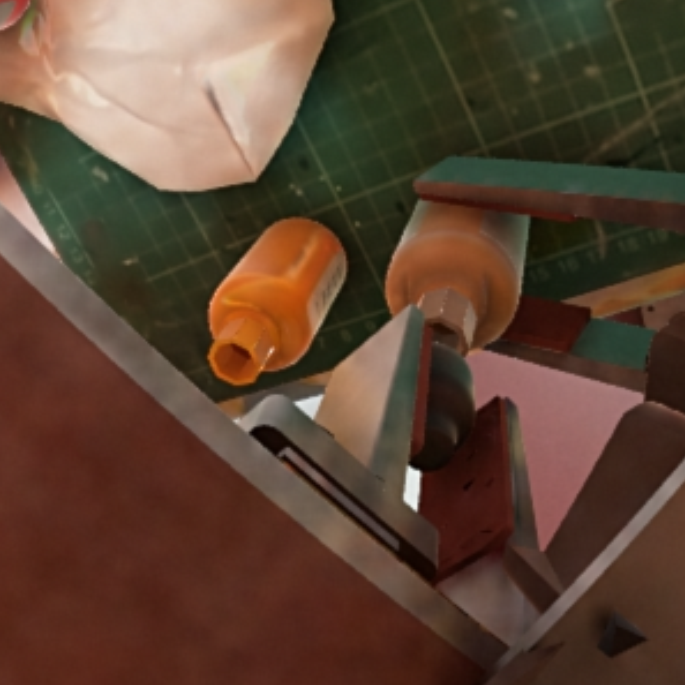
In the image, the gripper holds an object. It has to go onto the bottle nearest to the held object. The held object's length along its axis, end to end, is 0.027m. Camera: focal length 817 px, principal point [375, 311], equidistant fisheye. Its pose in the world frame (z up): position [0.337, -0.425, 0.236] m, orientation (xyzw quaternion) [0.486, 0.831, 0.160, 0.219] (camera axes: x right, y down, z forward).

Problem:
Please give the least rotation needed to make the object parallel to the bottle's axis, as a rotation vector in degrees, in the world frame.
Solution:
[4, 11, 0]
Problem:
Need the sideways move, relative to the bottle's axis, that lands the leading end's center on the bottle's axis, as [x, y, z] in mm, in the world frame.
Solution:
[0.4, 0.0, 0.0]
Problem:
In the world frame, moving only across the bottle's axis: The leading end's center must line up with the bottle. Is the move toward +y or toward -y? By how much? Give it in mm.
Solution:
0.0 mm
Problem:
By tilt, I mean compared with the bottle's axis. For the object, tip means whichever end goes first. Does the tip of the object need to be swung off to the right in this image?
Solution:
Yes.
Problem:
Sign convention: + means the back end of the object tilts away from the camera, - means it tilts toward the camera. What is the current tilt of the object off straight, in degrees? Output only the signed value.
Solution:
-10
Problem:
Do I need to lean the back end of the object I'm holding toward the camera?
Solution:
No.
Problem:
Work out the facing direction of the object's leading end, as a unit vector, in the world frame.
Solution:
[0.20, -0.08, -0.98]
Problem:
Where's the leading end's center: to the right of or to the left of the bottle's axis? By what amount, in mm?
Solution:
0.1 mm right
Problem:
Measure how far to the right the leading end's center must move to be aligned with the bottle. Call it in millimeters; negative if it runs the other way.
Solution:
-0.1
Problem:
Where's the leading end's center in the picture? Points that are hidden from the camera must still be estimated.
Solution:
[426, 383]
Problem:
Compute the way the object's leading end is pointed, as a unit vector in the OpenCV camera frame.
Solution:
[0.05, -0.36, 0.93]
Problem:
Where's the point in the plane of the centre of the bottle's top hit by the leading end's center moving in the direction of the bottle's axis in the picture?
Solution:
[437, 344]
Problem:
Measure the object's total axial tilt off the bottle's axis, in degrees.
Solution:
12
